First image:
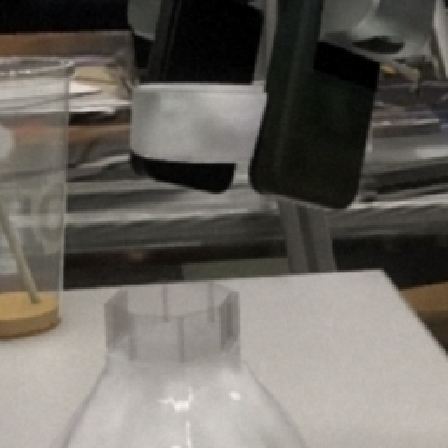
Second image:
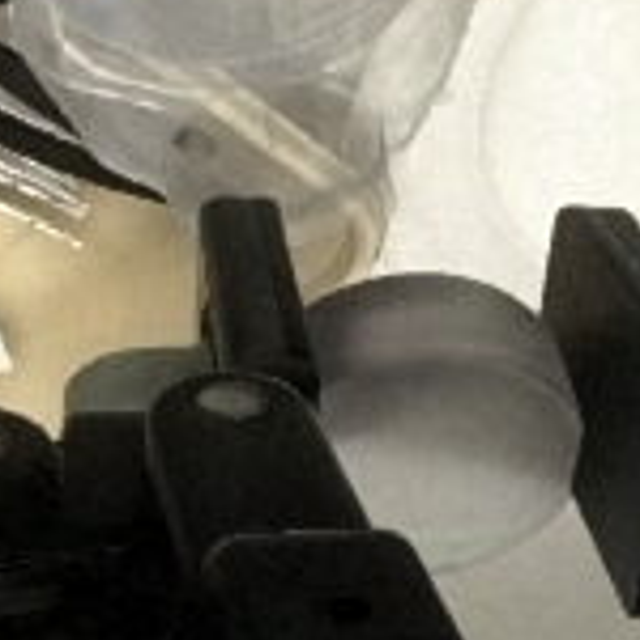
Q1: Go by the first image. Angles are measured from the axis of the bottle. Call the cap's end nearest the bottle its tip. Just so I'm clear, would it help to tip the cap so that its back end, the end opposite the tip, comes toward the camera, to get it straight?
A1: Yes
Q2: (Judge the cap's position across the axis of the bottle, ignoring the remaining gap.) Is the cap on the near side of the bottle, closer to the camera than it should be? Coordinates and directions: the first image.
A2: Yes
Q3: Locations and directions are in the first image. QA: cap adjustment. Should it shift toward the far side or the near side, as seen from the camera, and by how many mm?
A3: Far side, 3.0 mm
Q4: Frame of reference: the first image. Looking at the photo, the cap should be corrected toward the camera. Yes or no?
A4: No
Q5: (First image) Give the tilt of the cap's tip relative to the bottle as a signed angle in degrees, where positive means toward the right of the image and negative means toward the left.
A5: -3°
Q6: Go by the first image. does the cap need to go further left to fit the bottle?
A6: yes
